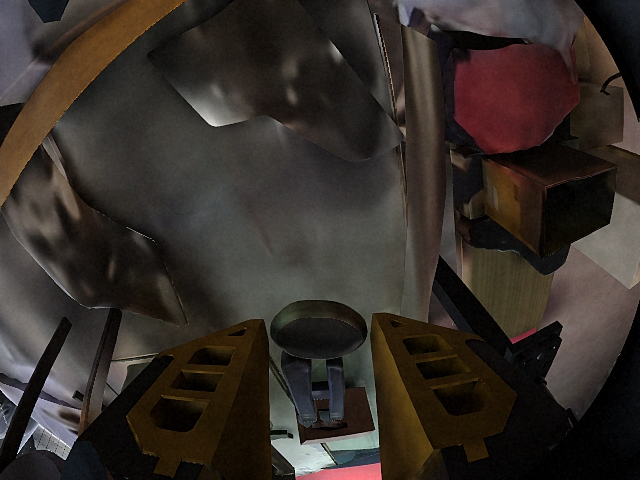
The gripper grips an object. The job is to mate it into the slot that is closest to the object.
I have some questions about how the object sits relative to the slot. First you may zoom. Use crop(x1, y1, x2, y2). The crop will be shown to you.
crop(220, 300, 400, 480)
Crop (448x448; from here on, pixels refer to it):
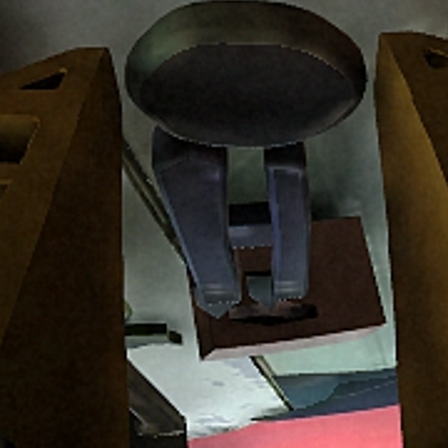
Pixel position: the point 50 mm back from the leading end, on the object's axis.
(234, 256)
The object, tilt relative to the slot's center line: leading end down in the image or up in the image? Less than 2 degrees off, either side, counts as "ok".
ok
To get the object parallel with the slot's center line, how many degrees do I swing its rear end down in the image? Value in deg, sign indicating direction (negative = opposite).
1
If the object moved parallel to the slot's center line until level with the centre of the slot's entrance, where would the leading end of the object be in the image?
(226, 329)
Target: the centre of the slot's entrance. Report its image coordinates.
(274, 313)
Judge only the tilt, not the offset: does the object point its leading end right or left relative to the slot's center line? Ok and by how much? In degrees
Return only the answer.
Right, 15 degrees
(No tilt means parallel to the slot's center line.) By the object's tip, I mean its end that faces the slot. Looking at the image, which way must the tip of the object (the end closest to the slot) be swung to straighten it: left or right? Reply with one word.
left
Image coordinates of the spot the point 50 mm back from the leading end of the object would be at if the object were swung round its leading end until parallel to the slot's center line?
(297, 261)
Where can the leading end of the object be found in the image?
(244, 312)
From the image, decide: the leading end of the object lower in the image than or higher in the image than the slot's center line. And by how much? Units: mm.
Lower, 5.9 mm
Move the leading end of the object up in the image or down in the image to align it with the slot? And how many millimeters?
Up, 5.9 mm
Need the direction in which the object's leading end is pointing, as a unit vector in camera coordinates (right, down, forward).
[0.04, 0.76, 0.64]
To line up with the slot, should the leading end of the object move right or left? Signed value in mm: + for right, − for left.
14.7
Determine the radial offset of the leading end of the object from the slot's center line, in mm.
15.9 mm
